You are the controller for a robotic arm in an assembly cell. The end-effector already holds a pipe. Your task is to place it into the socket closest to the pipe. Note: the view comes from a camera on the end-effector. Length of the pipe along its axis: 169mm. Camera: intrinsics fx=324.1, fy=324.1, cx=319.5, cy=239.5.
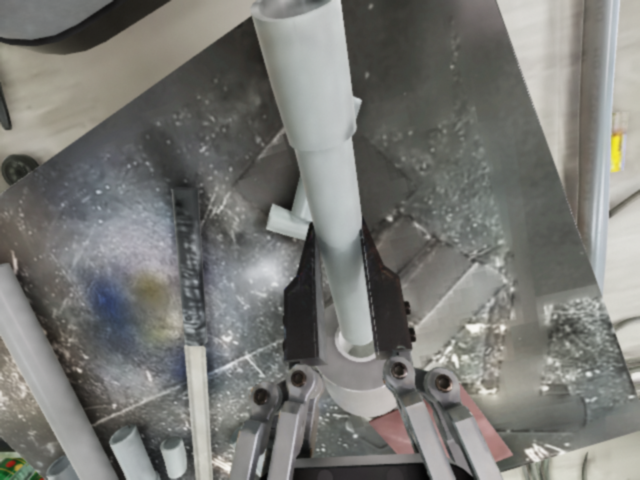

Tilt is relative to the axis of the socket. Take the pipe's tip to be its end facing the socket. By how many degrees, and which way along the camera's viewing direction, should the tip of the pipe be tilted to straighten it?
5° away from the camera
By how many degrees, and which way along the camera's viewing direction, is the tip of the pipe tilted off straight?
5° toward the camera
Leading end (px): [358, 330]
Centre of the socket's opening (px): [359, 338]
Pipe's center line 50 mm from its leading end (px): [347, 279]
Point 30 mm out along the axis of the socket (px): [354, 315]
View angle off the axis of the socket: 26°
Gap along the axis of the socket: 12 mm
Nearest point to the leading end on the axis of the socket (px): [357, 329]
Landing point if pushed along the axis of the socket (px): [359, 339]
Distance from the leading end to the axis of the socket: 1 mm
